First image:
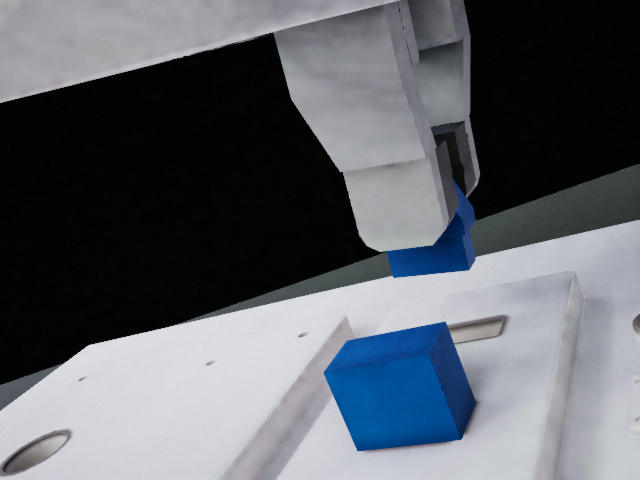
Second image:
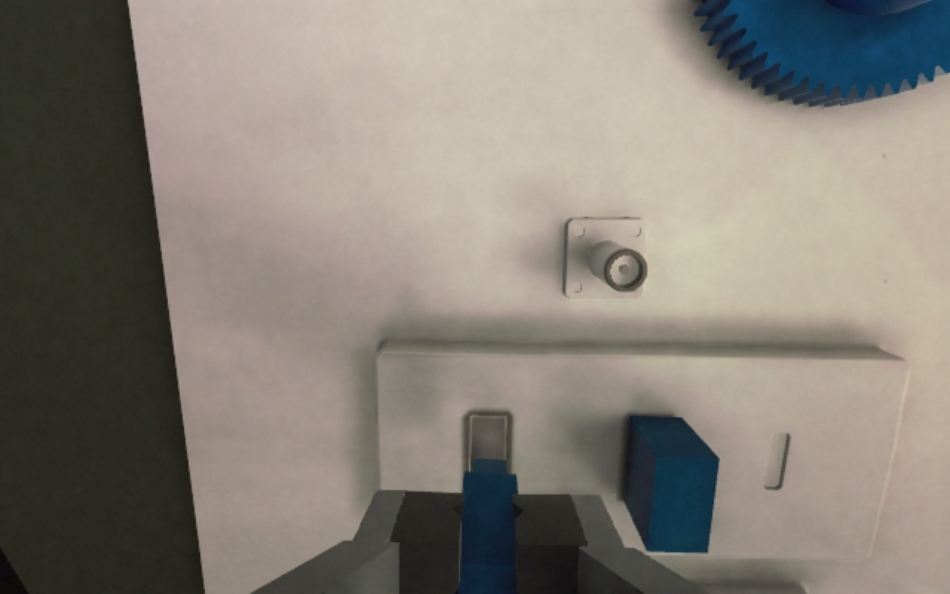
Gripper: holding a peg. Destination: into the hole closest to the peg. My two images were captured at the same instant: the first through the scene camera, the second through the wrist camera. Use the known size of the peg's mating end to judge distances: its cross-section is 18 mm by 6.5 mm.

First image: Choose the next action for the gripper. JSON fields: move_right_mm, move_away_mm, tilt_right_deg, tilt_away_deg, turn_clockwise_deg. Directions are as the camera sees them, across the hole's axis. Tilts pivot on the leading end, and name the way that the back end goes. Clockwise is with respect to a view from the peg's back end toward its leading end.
{"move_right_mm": 0.1, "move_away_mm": 0.1, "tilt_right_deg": -7, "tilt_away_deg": 2, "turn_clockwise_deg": 0}
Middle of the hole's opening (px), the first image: (458, 333)
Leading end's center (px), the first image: (434, 269)
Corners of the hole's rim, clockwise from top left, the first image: (423, 332), (504, 317), (497, 334), (413, 349)
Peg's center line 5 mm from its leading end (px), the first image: (429, 248)
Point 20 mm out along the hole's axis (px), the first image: (429, 255)
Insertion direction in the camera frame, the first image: [0.37, 0.90, 0.22]
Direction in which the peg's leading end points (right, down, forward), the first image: [0.26, 0.93, 0.26]
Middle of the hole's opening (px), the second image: (488, 456)
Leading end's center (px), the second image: (489, 502)
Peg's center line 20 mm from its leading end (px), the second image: (489, 568)
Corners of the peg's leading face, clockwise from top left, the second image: (473, 458), (506, 458), (505, 545), (473, 545)
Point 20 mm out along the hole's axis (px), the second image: (489, 513)
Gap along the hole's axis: 17 mm
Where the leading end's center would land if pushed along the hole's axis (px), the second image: (488, 456)
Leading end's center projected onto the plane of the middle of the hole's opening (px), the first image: (458, 333)
